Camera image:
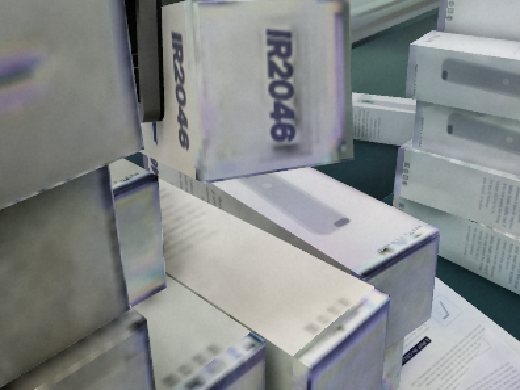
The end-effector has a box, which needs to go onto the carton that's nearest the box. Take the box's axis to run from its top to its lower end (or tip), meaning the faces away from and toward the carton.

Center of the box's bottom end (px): (177, 135)
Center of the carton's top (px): (186, 232)
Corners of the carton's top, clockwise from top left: (39, 188), (117, 156), (392, 294), (309, 368)
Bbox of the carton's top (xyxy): [39, 156, 392, 368]
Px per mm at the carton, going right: 2.3
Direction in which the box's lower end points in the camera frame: [0.06, 0.99, 0.16]
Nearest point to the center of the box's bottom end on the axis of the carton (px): (178, 137)
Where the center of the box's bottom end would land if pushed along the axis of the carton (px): (185, 229)

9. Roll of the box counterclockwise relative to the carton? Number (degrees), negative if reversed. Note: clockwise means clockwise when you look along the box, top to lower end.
-19

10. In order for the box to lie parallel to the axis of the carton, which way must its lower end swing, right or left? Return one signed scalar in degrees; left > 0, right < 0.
-1

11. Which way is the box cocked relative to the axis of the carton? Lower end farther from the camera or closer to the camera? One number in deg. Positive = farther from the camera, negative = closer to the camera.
-15

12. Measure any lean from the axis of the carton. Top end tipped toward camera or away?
away

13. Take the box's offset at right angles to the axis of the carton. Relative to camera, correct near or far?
Near
